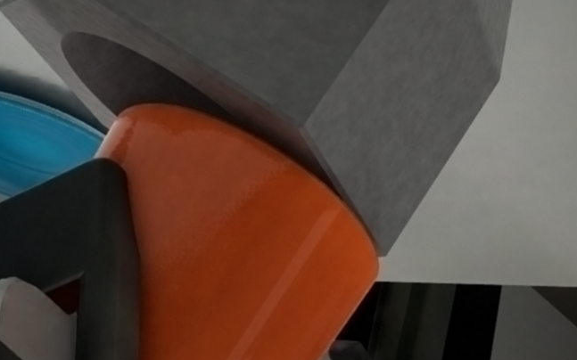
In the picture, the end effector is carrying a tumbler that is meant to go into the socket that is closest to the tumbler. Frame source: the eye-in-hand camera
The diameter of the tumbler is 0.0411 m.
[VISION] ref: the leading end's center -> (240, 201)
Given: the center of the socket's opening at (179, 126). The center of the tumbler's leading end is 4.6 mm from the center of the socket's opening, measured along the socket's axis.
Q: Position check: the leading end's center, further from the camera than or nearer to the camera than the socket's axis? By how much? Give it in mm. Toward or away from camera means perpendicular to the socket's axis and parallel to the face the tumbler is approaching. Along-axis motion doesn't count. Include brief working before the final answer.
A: Leading end at (240, 201), socket at (179, 126)
Gap along the axis ≈ 4.6 mm
Pushed straight in, it lands at (259, 175)
Its miss has a component of 6.4 px nearer to the camera
Scale that way ≈ 1.75 px/mm
Offset = 6.4 / 1.75 = 3.7 mm
=> nearer, 3.7 mm
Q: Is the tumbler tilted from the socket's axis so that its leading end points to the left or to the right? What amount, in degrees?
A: left, 1°
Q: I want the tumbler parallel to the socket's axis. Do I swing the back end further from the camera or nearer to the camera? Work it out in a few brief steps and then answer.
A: If it were straight, the tumbler would be seen about 78° from end-on
It's seen about 68° from end-on
Its back end leans 78 - 68 = 10° nearer to the camera, so its leading end points further from the camera
=> further
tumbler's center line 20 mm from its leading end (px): (164, 322)
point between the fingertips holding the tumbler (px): (134, 281)
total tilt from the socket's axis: 10°
